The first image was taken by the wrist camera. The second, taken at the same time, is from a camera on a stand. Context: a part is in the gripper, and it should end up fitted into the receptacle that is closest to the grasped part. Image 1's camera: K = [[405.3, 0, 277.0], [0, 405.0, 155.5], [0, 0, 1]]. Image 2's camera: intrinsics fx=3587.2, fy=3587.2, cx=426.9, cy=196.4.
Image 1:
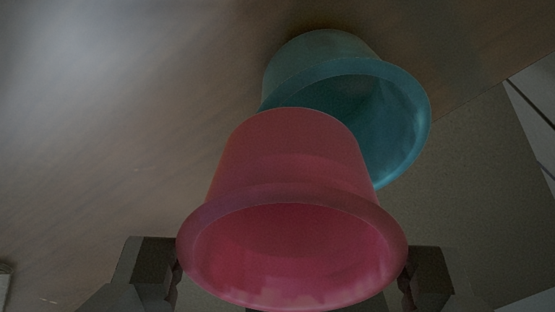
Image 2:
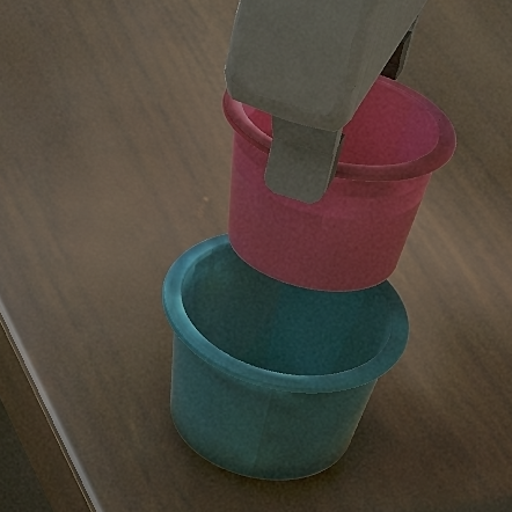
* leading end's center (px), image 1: [291, 158]
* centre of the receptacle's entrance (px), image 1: [340, 143]
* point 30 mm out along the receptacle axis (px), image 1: [359, 199]
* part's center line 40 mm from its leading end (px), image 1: [290, 247]
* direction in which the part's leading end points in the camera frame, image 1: [0.03, -0.70, 0.71]
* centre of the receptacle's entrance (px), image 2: [287, 304]
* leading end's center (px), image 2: [311, 248]
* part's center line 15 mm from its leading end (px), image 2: [321, 205]
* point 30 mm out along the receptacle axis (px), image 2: [305, 226]
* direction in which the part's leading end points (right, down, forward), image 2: [-0.20, 0.87, 0.46]
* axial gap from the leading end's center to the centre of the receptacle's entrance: 6.9 mm
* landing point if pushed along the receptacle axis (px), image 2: [307, 266]
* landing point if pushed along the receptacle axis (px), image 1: [289, 147]
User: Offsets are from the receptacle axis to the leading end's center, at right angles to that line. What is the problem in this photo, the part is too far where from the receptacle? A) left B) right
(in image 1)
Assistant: A
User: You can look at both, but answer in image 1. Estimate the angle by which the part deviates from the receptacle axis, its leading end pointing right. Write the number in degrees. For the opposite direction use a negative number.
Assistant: 8.3
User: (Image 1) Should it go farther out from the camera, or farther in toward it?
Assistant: Farther out from the camera, 5.6 mm.
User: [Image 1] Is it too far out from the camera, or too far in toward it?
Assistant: Too far in toward the camera, 5.6 mm.
